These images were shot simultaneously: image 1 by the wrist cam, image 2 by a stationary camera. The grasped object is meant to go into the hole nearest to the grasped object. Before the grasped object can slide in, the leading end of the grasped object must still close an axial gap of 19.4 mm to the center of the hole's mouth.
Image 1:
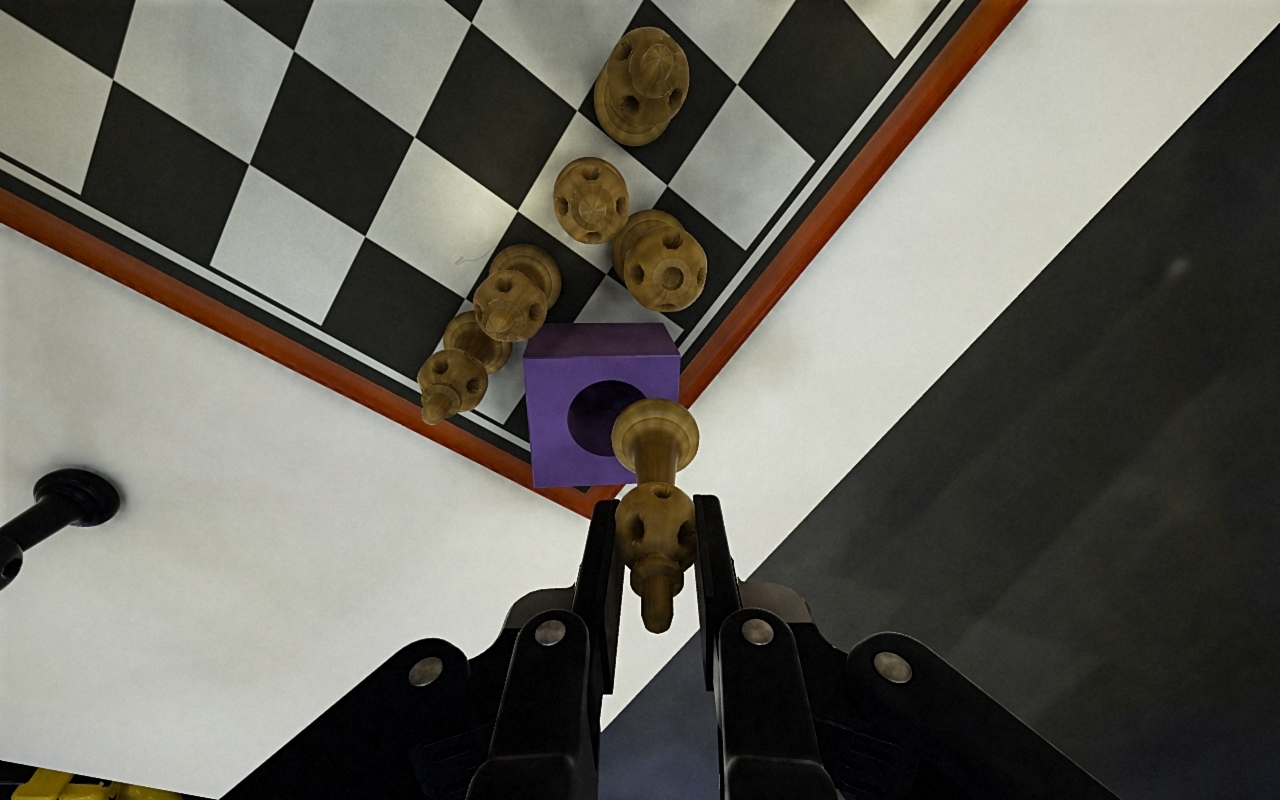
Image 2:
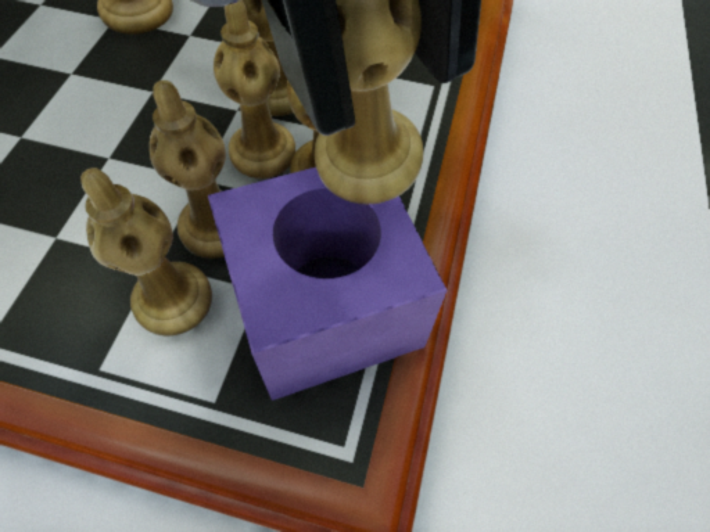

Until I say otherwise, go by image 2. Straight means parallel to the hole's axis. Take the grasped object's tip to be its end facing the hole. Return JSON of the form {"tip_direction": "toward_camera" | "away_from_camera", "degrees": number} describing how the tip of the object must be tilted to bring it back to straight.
{"tip_direction": "toward_camera", "degrees": 7}
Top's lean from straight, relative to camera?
7° toward the camera.
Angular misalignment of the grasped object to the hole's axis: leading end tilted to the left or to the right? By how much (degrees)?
5° right
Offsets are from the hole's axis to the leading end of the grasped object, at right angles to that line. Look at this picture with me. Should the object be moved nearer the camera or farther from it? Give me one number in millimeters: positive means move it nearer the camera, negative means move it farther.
+9.0 mm
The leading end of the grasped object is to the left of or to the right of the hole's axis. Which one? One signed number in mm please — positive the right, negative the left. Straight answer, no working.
+10.9
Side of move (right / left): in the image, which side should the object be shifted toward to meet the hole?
Left
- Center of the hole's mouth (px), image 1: [610, 419]
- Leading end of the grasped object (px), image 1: [655, 433]
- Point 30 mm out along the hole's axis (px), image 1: [615, 465]
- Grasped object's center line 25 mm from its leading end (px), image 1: [655, 483]
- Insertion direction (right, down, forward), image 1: [-0.10, -0.41, 0.90]
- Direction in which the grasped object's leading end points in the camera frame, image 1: [0.02, -0.48, 0.87]
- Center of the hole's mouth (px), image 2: [327, 231]
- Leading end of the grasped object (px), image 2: [369, 160]
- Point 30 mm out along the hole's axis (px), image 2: [324, 158]
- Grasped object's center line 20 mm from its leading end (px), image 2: [365, 107]
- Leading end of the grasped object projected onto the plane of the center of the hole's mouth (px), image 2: [365, 206]
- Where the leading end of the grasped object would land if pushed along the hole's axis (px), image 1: [648, 407]
